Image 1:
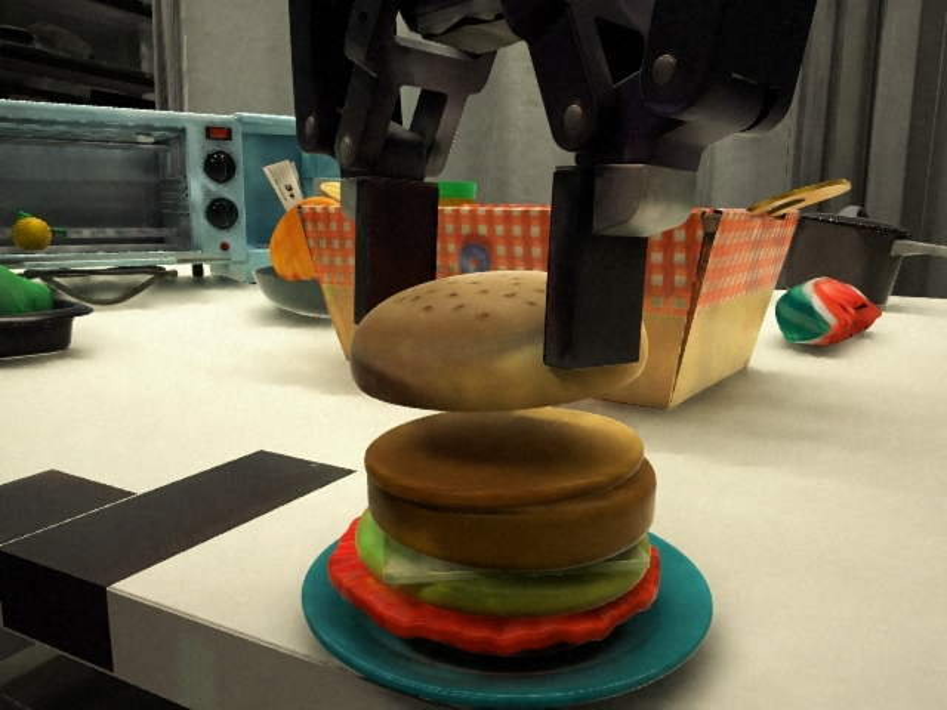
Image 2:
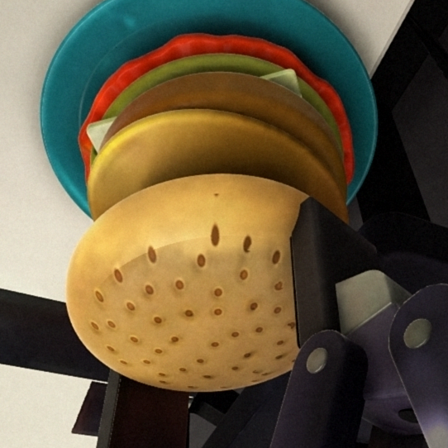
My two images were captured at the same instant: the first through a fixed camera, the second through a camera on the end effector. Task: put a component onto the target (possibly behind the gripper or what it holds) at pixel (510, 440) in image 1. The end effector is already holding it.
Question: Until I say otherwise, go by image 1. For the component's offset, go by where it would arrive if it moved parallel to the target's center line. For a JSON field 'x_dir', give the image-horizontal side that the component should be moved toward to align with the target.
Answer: right

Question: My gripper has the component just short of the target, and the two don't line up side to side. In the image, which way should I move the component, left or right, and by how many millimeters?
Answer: Right, 2.9 mm

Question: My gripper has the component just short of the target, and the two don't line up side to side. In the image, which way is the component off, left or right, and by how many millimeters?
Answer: Left, 2.9 mm

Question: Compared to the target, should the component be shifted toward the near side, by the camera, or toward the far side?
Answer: Toward the near side, 3.6 mm.

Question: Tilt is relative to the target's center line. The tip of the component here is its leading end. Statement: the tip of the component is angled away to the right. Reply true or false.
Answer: true

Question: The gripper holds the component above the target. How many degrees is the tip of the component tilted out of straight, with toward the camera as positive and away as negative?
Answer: -4°
